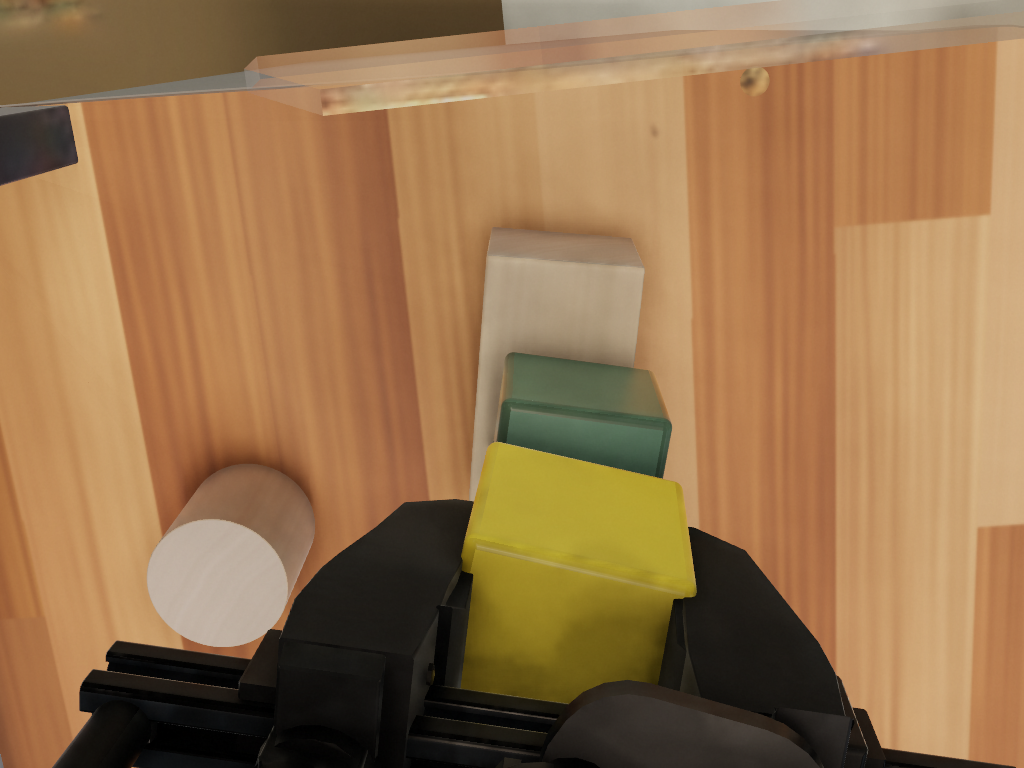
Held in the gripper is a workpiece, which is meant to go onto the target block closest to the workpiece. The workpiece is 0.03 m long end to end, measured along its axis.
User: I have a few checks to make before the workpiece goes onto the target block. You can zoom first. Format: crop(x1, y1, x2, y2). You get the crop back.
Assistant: crop(280, 308, 740, 768)
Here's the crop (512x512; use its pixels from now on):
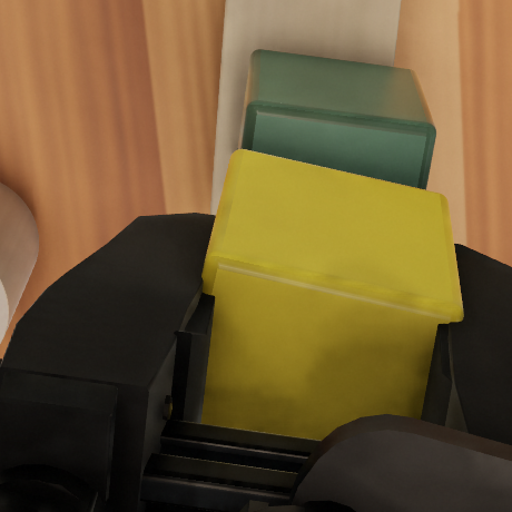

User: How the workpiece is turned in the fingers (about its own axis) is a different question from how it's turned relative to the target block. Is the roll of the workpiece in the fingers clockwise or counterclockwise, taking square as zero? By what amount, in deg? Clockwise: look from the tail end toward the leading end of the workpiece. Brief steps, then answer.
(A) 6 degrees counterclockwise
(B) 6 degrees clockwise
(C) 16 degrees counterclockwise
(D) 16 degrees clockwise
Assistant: Across its leading end, its midline runs from (212, 237) to (423, 284)
Square in the fingers, that would run from (211, 246) to (425, 275)
So it's rolled about 6° clockwise
Final answer: B

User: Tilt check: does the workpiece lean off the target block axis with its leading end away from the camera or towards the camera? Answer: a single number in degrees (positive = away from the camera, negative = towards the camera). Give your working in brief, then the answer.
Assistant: If it were straight, the workpiece would be seen about 25° from end-on
It's seen about 28° from end-on
Its tail end leans 28 - 25 = 3° away from the camera, so its leading end points towards the camera
Final answer: -3

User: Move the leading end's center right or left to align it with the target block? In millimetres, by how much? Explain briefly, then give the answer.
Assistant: Leading end at (318, 261), target block at (329, 205)
Gap along the axis ≈ 19.7 mm
Pushed straight on, it lands at (314, 204)
Its miss has a component of 14.5 px left
Scale that way ≈ 6.79 px/mm
Offset = 14.5 / 6.79 = 2.1 mm
Final answer: Right, 2.1 mm

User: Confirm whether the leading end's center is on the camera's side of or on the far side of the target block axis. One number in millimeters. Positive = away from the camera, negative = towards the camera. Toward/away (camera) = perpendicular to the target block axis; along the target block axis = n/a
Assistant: -0.3

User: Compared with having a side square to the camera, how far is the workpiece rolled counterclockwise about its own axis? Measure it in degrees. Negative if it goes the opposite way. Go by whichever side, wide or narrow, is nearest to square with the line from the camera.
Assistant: -9

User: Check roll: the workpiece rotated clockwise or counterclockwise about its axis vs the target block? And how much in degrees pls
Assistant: Clockwise, 4 degrees

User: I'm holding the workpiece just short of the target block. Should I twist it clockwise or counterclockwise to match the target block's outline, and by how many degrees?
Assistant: Counterclockwise, 4 degrees.

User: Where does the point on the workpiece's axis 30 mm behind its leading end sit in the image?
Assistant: (309, 388)

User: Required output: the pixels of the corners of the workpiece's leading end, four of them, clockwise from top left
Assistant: (233, 143), (450, 192), (398, 372), (193, 326)

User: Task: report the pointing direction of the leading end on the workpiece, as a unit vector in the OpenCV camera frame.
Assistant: [0.08, -0.34, 0.94]

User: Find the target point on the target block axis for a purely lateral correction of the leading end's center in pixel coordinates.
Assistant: (334, 262)

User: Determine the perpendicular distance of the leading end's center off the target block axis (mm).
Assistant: 2.2 mm
